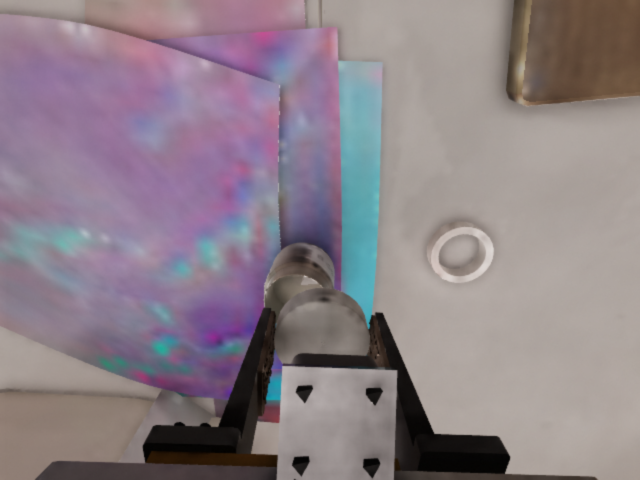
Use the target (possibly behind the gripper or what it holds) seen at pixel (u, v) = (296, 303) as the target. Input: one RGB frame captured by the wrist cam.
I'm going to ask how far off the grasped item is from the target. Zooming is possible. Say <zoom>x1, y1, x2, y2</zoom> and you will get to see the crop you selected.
<zoom>210, 210, 420, 420</zoom>
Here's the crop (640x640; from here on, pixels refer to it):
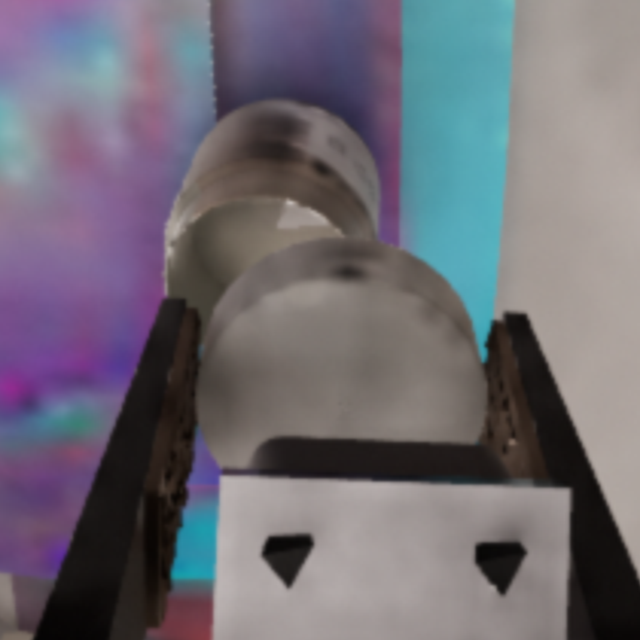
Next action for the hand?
Swing the grasped item's back end 3° left, pivoting on its leading end. Shift the grasped item 1.73 cm left and 1.32 cm farther from the camera. Then slide it straight on.
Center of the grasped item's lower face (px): (340, 355)
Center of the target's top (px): (263, 284)
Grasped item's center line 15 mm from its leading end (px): (341, 406)
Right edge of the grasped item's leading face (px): (474, 371)
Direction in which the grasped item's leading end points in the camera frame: [-0.01, -0.34, 0.94]
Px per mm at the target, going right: 4.5
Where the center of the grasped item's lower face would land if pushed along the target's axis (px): (349, 245)
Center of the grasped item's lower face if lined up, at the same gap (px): (238, 400)
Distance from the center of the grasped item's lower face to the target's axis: 2.18 cm
